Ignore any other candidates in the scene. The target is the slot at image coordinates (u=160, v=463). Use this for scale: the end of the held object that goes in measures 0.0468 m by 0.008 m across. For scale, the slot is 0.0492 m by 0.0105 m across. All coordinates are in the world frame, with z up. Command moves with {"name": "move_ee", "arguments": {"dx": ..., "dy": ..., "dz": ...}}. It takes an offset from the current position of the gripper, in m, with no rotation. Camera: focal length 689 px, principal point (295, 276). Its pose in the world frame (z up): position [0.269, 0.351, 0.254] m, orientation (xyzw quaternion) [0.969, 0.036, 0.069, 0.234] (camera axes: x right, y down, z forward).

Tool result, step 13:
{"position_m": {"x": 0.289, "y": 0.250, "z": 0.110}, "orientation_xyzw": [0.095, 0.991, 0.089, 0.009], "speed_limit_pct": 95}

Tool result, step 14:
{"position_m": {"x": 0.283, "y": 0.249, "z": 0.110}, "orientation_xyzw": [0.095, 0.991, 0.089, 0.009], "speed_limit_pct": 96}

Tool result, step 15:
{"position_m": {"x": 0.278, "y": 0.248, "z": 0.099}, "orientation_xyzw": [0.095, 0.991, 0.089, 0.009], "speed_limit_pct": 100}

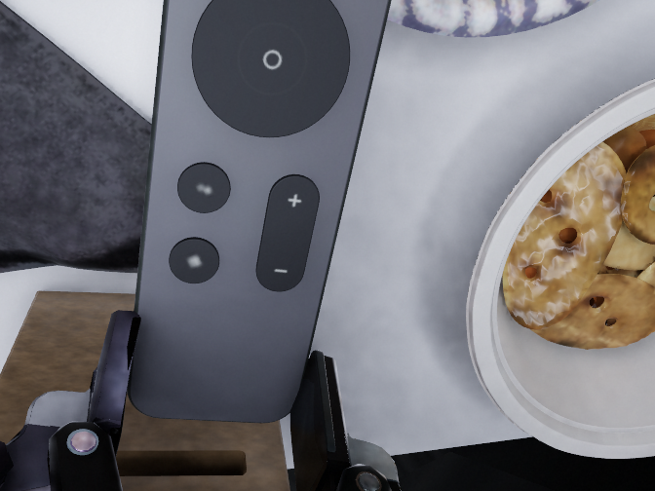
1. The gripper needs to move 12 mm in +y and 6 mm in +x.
{"name": "move_ee", "arguments": {"dx": 0.006, "dy": 0.012, "dz": 0.000}}
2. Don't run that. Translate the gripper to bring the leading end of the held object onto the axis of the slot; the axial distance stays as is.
{"name": "move_ee", "arguments": {"dx": -0.013, "dy": 0.000, "dz": 0.000}}
